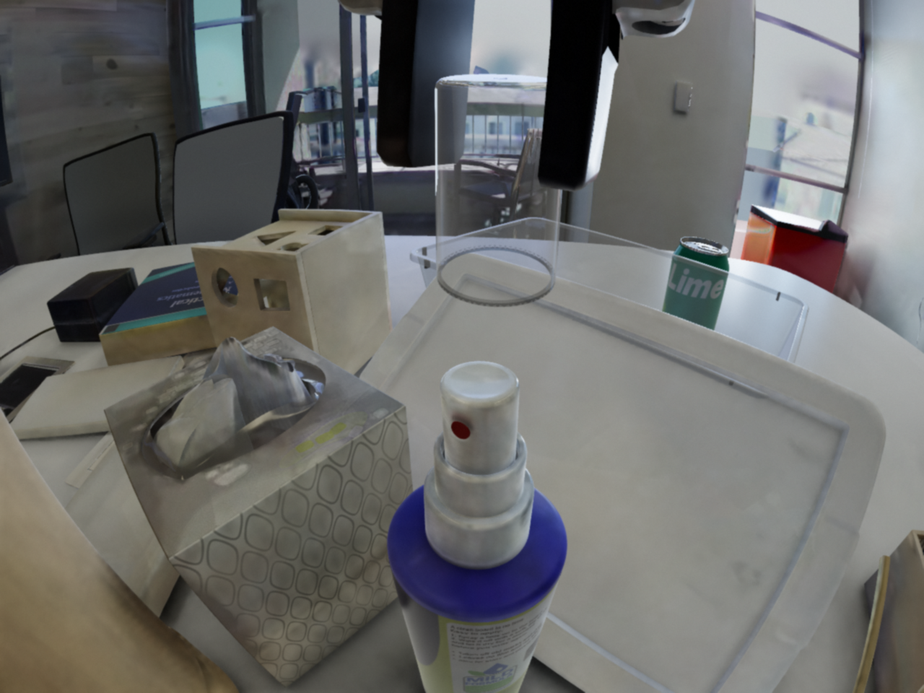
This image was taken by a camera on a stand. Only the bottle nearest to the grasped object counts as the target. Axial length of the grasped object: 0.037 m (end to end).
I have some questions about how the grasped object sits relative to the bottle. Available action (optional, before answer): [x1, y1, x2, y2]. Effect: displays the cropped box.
[180, 0, 750, 570]
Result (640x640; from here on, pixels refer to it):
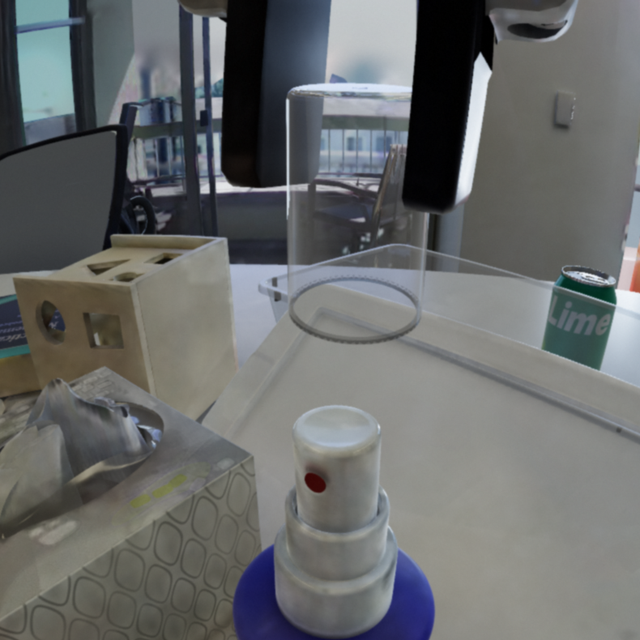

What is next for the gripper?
Swing the grasped object's top 8° farther from the camera, pivoting on its bottom. Move the grasped object 3 mm left and 7 mm closer to the camera. Then push it straight on.

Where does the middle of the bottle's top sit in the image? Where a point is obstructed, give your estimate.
(336,426)

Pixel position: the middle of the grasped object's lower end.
(355,307)

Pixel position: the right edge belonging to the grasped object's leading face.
(421,310)

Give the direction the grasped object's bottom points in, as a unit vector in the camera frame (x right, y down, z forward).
[0.01, 0.78, 0.62]

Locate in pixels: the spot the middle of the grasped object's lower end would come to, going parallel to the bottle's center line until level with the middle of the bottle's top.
(352,405)

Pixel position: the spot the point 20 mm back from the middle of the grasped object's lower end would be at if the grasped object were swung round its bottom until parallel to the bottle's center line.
(357,192)

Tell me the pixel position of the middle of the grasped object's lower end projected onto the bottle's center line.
(338,323)
